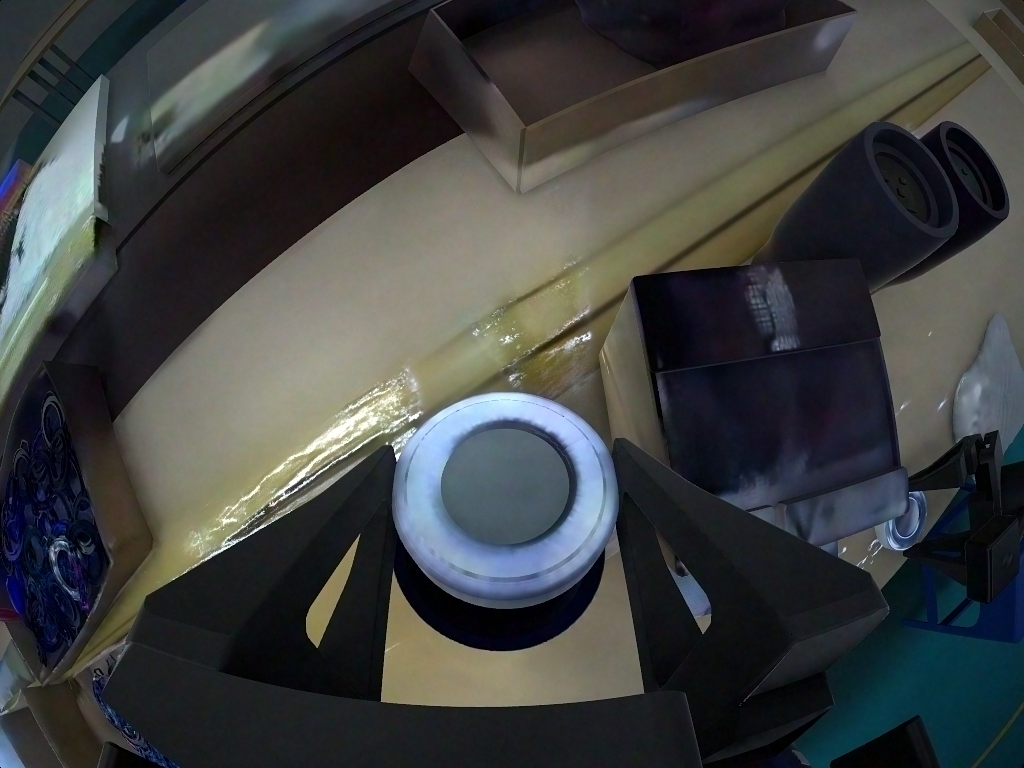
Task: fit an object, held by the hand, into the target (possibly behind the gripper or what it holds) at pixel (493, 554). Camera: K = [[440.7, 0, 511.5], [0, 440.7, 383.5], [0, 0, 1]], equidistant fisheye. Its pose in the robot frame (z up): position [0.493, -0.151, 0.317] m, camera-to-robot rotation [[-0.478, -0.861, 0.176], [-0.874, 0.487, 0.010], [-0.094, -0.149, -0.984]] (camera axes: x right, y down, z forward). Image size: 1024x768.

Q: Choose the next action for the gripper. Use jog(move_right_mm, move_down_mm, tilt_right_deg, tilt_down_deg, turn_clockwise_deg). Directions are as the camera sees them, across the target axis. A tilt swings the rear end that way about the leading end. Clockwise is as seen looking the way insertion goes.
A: jog(-6.2, 20.0, -5, 29, 0)
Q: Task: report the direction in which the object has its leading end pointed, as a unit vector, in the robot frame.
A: [-0.39, 0.31, -0.87]
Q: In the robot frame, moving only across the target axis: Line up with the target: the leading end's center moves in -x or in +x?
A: -x
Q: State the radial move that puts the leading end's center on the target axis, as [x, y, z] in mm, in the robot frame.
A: [-14.6, 15.1, 0.0]
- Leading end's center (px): [505, 504]
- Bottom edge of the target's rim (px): [494, 637]
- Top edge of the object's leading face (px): [505, 416]
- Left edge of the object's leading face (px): [402, 497]
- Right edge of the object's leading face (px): [610, 506]
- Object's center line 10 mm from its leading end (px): [505, 489]
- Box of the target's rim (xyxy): [406, 464, 586, 637]
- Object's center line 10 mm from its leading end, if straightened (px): [501, 508]
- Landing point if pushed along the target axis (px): [512, 496]
